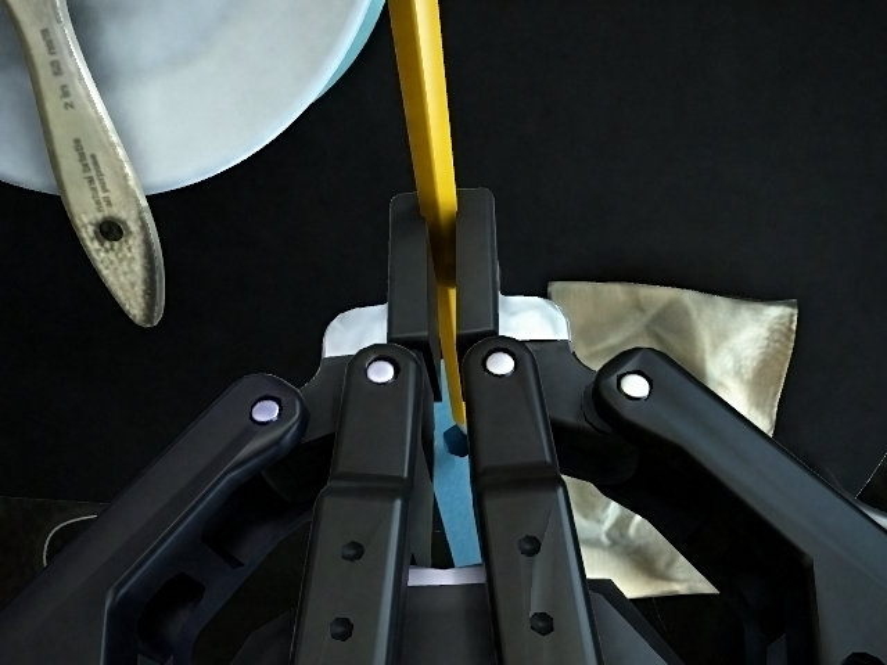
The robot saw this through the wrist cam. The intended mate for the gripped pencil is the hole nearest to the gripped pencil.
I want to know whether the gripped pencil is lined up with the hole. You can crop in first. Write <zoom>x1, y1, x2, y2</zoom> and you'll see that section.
<zoom>400, 370, 540, 510</zoom>
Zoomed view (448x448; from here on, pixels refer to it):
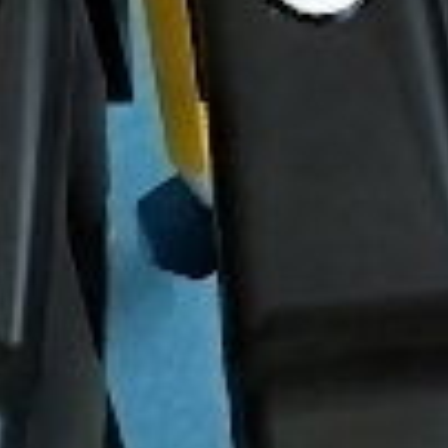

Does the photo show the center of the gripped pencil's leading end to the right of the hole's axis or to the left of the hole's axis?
Right

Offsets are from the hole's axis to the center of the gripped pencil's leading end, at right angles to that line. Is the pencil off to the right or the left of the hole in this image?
The right

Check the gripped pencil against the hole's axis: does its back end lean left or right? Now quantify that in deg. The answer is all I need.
3.5° right

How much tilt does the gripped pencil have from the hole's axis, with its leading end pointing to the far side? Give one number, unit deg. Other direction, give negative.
0.9

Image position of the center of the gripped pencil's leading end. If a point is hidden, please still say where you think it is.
[212, 209]

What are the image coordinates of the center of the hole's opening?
[193, 223]

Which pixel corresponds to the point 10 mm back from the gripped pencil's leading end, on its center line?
[206, 159]

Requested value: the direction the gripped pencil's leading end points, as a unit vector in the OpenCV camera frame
[0.09, 0.59, 0.81]

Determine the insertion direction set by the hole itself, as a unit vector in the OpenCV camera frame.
[0.15, 0.58, 0.80]

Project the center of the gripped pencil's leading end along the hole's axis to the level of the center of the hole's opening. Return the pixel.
[216, 222]

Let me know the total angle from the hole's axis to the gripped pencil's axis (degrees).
3.6
